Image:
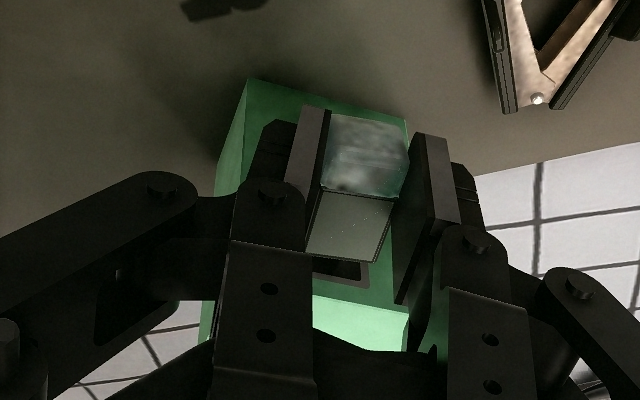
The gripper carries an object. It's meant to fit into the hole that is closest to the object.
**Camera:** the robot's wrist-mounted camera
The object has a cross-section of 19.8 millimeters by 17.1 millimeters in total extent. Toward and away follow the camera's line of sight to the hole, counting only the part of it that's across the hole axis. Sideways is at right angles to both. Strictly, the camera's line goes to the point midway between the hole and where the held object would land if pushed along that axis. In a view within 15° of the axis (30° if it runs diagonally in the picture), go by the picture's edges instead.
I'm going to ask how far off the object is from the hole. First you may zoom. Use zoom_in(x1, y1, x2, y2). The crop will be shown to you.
zoom_in(210, 110, 490, 390)
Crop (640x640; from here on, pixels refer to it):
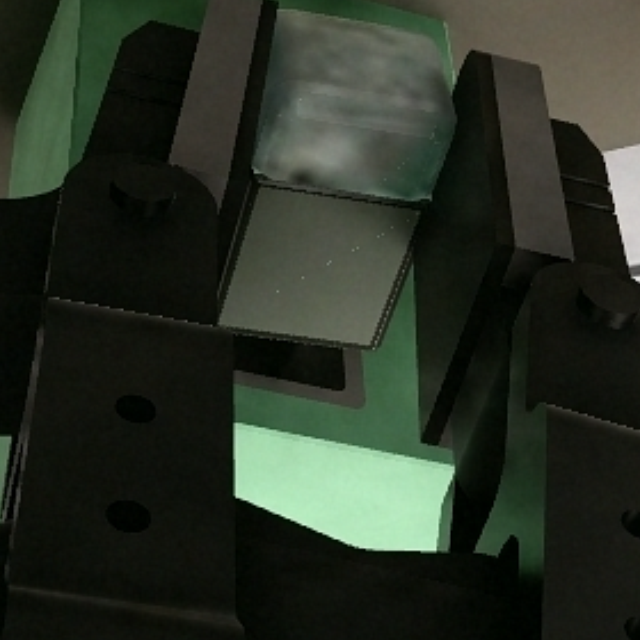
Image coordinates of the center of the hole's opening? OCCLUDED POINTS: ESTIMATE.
(251,306)
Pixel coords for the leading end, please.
(285,292)
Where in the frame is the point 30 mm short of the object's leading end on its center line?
(358,74)
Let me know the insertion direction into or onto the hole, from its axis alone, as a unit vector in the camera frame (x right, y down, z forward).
[-0.34, 0.66, 0.67]
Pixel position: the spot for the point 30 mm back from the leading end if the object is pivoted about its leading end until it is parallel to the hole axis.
(392,103)
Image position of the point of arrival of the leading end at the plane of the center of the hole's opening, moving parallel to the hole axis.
(266,325)
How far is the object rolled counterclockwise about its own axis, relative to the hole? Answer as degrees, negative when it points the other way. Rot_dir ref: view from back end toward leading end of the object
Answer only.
0
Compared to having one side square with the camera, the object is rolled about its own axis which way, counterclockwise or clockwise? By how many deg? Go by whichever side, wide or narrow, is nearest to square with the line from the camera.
Counterclockwise, 16 degrees
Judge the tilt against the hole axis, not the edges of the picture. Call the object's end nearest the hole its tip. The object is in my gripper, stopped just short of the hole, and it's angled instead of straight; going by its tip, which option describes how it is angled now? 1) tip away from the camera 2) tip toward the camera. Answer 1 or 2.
2
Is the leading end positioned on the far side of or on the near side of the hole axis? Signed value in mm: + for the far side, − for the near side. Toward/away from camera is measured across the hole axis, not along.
-1.5
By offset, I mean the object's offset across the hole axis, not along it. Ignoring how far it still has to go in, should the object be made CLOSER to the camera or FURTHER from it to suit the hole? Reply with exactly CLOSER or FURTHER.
FURTHER
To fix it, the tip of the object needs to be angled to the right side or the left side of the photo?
It needs to be angled to the left side.
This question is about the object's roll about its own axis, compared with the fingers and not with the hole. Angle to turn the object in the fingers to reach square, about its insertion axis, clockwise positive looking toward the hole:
+9°
